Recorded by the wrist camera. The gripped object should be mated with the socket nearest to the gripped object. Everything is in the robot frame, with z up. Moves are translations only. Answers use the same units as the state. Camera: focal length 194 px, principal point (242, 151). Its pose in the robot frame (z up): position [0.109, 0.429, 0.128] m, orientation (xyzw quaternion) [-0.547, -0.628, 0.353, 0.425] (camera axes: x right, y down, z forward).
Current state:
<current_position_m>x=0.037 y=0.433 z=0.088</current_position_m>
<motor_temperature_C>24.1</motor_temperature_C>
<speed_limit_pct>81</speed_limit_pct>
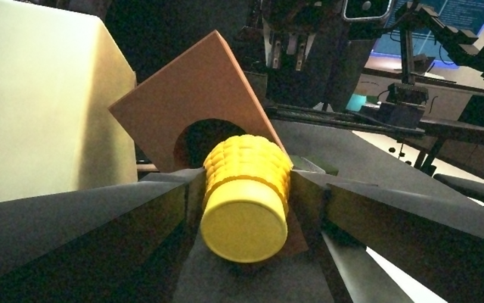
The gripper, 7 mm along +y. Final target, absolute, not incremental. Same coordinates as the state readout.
x=0.037 y=0.440 z=0.088
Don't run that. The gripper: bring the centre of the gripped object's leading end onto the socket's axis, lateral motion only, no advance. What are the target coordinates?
x=0.037 y=0.417 z=0.089
